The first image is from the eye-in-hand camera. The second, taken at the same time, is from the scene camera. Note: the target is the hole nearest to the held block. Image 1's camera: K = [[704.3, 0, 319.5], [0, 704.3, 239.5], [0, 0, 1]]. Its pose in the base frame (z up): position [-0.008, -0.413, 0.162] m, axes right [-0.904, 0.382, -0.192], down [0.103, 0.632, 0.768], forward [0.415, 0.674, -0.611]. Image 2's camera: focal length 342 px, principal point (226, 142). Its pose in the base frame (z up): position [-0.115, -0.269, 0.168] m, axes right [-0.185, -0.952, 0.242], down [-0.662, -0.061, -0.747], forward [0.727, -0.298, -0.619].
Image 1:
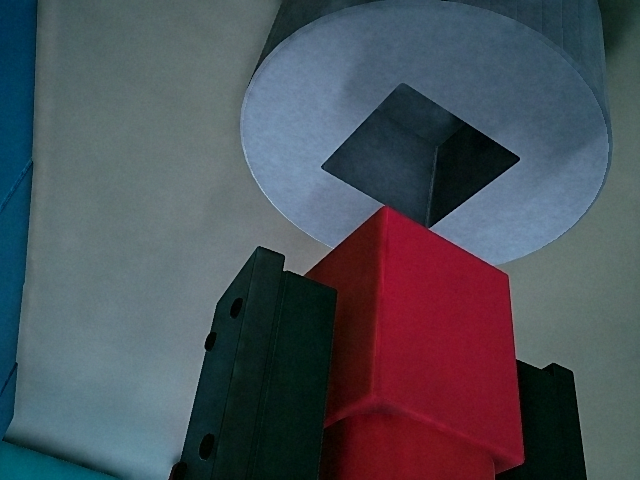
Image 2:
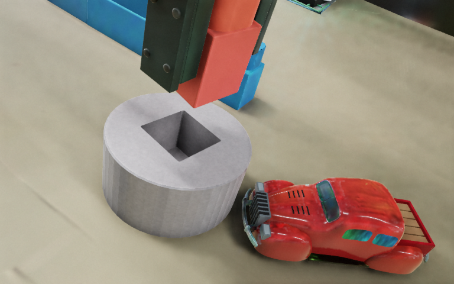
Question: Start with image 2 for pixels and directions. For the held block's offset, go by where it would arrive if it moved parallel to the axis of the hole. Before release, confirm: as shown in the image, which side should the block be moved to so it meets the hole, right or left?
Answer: Left
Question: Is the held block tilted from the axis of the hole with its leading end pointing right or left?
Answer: Left
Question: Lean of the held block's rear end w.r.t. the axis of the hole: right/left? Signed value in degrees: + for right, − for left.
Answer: 2
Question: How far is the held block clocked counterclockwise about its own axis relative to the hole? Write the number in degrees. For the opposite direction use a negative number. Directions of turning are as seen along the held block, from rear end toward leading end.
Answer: -2
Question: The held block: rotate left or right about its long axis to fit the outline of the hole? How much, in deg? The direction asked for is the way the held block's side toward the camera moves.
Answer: Right, 2 degrees
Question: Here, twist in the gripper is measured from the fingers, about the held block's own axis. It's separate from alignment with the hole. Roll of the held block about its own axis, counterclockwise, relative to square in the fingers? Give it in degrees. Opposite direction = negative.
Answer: -7
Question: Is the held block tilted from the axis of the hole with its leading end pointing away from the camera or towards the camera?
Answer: Away
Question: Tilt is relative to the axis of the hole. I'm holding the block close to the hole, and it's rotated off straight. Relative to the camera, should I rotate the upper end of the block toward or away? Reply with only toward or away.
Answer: away
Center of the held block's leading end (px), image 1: (397, 280)
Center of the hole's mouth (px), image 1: (416, 163)
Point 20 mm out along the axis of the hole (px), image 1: (406, 227)
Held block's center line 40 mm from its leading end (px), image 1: (389, 470)
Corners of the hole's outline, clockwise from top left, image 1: (402, 81), (522, 158), (427, 229), (319, 167)
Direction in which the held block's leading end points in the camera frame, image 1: [0.11, -0.75, 0.66]
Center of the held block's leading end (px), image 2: (197, 81)
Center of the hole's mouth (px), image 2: (181, 133)
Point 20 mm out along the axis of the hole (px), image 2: (187, 105)
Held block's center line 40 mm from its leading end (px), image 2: (216, 9)
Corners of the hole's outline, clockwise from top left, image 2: (139, 126), (183, 110), (221, 140), (179, 162)
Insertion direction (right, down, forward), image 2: [-0.24, 0.75, 0.62]
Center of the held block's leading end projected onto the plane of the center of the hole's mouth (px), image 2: (185, 134)
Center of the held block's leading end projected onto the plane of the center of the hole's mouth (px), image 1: (416, 155)
